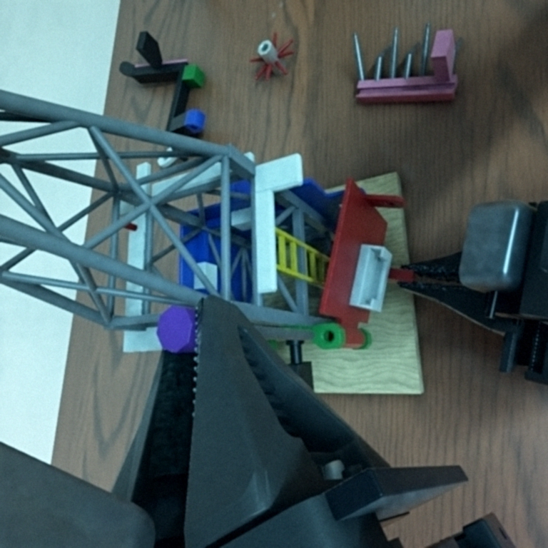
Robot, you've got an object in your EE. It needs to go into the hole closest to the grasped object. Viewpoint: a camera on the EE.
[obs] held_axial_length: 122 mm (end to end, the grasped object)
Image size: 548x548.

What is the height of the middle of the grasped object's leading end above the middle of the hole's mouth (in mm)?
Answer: 11 mm

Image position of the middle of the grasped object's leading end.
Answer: (313,335)

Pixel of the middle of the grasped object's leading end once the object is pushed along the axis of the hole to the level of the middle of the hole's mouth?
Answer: (321,335)

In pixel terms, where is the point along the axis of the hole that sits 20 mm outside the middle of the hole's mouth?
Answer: (315,335)

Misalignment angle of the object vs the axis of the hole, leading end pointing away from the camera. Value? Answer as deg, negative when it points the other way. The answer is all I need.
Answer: 1

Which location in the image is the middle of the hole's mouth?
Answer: (327,336)

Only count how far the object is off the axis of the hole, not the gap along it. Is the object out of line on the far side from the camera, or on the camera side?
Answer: On the far side from the camera, 4 mm.

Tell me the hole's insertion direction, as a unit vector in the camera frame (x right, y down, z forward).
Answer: [0.49, 0.17, 0.86]

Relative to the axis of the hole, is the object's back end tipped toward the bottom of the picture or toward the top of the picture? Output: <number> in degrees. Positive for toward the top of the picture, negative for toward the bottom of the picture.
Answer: -1

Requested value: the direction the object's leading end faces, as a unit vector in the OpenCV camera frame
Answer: [0.48, 0.15, 0.87]
